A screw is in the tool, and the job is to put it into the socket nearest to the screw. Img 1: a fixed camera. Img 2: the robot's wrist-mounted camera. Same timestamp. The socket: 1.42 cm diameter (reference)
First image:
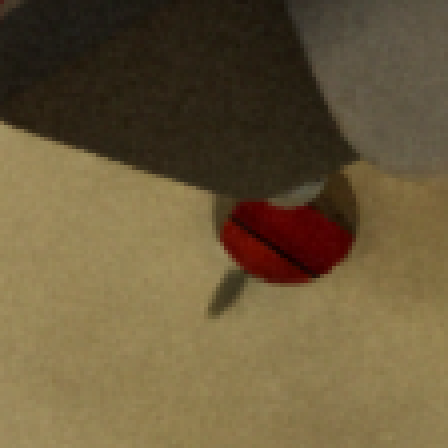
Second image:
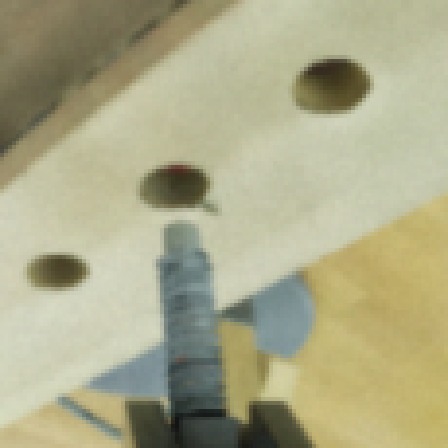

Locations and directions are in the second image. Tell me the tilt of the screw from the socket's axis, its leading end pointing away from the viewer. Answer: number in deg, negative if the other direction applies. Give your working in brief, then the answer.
If it were straight, the screw would be seen about 54° from end-on
It's seen about 63° from end-on
Its rear end leans 63 - 54 = 9° away from the viewer, so its leading end points toward the viewer
Answer: -9
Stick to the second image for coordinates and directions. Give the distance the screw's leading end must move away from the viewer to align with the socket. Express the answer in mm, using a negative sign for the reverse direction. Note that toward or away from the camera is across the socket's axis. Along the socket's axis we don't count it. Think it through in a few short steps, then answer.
The second image: leading end at (180, 228), socket at (175, 188)
The first image: leading end at (290, 171), socket at (286, 212)
Let g be the gap along the axis, d the offset away from the second image's camera, and s the offset to the right in the second image
s ≈ 0.2 mm
In the second image it looks 7.8 mm out along the axis: 0.78 g + 0.62 d = 7.8
In the first image it looks 0.5 mm across the axis (right is positive): -0.98 d + 0.18 s = 0.5
Solving: g = 10.4 mm, d = -0.5 mm
Answer: 0.5
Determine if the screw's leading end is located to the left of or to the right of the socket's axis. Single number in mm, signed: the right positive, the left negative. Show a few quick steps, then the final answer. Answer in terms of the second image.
Leading end at (180, 228), socket at (175, 188)
Gap along the axis ≈ 10.3 mm
Pushed straight in, it lands at (176, 187)
Its miss has a component of 1.2 px to the right
Scale that way ≈ 4.9 px/mm
Offset = 1.2 / 4.9 = 0.2 mm
Answer: 0.2
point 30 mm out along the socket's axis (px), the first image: (283, 69)
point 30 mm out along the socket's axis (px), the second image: (186, 314)
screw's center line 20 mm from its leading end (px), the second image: (190, 322)
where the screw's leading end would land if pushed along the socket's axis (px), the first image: (291, 214)
